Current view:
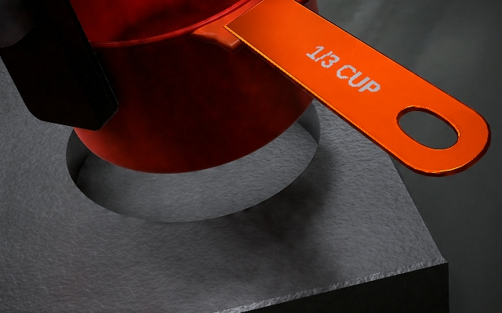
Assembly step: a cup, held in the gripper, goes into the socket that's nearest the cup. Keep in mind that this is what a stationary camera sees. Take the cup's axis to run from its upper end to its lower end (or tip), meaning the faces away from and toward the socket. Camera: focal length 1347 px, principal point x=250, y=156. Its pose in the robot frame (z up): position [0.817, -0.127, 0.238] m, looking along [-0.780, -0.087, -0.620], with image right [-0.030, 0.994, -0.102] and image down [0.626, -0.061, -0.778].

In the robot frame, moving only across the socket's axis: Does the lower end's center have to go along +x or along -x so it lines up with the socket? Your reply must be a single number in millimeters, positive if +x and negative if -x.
-12.5
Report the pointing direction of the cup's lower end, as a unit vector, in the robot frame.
[-0.08, 0.12, -0.99]
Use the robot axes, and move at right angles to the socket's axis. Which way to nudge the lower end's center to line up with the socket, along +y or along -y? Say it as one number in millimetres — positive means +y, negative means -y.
-5.4
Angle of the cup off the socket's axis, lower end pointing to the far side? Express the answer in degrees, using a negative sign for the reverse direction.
+4
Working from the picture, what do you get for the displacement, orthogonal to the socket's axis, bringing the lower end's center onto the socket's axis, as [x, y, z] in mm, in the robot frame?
[-12.5, -5.4, 0.0]
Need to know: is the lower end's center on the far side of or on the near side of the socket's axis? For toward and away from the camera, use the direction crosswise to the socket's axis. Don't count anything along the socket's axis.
near side
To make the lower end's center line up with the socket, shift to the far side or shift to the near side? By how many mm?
13.2 mm to the far side
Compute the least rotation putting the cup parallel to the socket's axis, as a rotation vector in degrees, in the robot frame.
[-7, -5, 0]
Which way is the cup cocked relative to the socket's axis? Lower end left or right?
right
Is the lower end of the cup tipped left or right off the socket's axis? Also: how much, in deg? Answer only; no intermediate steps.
7° right
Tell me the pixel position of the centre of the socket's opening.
x=192, y=137
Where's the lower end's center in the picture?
x=199, y=86
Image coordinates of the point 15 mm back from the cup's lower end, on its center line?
x=182, y=36
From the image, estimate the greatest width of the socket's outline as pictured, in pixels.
256
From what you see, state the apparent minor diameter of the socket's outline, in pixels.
154
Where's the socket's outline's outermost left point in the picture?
x=65, y=157
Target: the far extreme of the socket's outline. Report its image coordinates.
x=181, y=66
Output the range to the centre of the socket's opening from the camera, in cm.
33.9 cm
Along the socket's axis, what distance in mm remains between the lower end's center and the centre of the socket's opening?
24.5 mm
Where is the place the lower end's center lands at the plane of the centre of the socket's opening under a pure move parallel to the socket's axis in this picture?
x=211, y=167
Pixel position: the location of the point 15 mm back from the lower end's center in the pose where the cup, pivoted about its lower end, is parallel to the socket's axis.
x=190, y=32
